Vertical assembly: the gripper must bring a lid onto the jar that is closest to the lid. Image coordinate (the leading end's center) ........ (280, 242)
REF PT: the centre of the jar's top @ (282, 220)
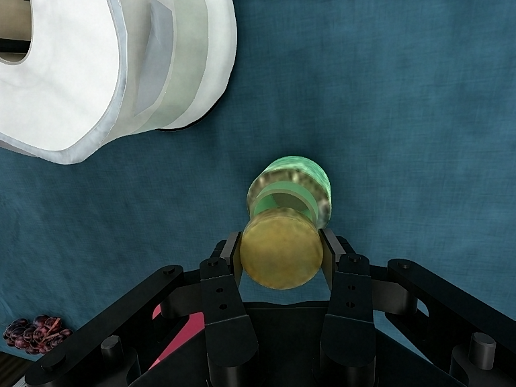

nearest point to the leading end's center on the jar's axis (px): (279, 225)
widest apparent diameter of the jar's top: 68 px
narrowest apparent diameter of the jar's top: 58 px
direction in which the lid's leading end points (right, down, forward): [0.06, -0.33, 0.94]
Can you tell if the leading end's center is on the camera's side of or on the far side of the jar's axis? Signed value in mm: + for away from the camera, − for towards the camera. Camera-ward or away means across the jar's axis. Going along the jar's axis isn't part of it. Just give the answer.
+11
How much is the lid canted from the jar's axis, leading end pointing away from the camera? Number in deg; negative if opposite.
+8
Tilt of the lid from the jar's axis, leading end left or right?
left
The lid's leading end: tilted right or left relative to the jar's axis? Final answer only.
left
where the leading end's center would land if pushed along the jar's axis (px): (282, 236)
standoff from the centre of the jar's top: 7 mm
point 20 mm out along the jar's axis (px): (275, 237)
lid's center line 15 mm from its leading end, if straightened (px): (275, 257)
